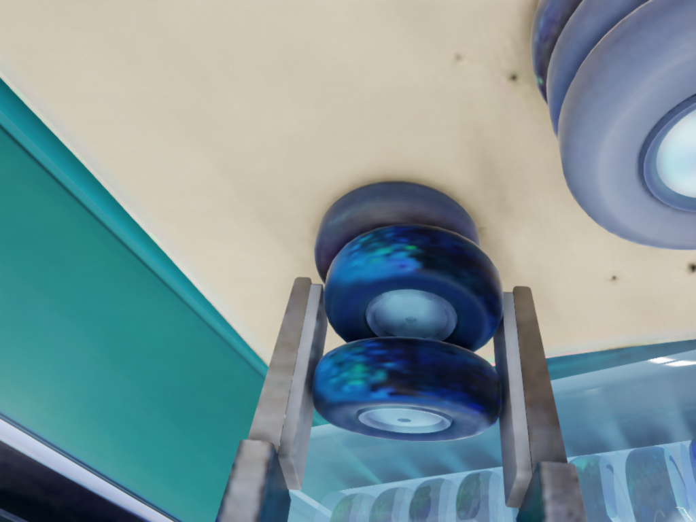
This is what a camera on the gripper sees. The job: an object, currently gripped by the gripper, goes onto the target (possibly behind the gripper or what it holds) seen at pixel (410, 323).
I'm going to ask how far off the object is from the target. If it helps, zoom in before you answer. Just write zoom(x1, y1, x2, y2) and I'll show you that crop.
zoom(220, 160, 570, 510)
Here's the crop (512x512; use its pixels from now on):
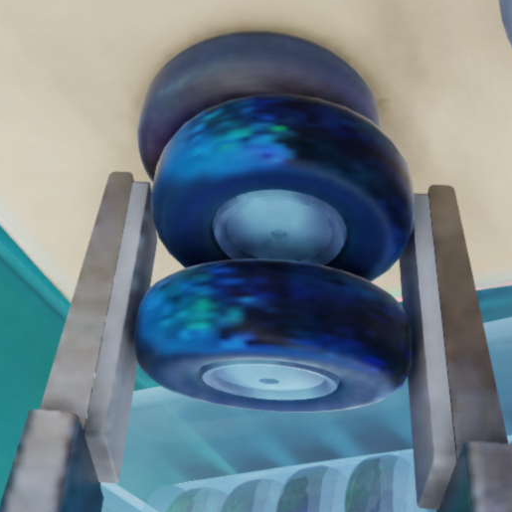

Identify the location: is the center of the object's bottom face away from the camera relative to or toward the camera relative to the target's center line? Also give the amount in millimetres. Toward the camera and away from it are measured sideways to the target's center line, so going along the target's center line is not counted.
8 mm away

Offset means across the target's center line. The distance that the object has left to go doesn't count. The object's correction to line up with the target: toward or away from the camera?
Toward

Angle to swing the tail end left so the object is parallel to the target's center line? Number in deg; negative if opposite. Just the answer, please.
1

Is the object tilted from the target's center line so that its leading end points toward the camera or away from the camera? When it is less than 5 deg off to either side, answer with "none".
toward

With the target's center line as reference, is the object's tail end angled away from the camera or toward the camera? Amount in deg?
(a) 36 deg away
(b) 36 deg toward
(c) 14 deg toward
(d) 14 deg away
d

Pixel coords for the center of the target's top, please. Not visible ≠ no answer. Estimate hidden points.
[278, 239]

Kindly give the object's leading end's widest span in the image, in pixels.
248

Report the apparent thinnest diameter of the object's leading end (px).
84

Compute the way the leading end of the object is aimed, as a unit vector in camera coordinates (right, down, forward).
[0.09, -0.87, 0.48]

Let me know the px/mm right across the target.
6.1

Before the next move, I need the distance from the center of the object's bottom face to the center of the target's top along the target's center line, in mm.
7

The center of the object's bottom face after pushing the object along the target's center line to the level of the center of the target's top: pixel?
[275, 266]
